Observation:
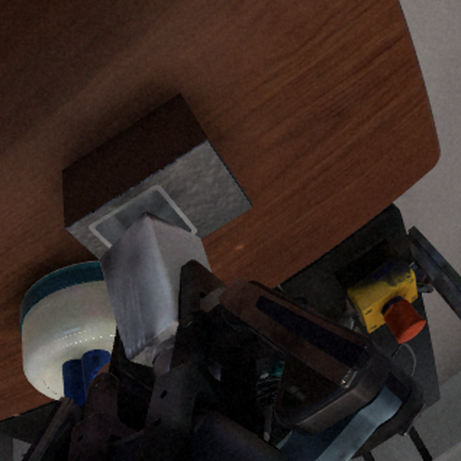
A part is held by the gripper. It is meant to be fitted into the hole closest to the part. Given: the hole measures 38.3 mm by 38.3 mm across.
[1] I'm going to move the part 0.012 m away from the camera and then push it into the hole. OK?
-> Not yet. Turn the part 19° clockwise, as seen from its back end. Then make that move, and guide it straight in.

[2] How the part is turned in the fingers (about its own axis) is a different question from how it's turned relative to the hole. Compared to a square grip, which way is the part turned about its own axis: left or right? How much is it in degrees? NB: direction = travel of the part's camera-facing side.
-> Left, 6°

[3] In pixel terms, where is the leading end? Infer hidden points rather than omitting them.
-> (150, 248)

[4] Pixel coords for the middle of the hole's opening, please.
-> (144, 230)

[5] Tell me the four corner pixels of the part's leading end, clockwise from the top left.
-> (144, 208), (201, 237), (155, 282), (97, 259)

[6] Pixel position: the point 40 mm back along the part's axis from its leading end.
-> (170, 315)

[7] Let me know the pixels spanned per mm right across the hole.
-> 1.9

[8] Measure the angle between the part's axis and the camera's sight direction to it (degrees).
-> 45°

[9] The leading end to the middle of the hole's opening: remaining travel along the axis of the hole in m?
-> 0.026 m

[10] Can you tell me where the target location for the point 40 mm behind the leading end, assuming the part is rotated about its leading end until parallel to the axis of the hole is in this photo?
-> (169, 316)

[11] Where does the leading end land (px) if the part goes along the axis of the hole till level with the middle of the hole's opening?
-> (140, 213)

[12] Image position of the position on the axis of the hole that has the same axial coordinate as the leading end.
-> (154, 264)
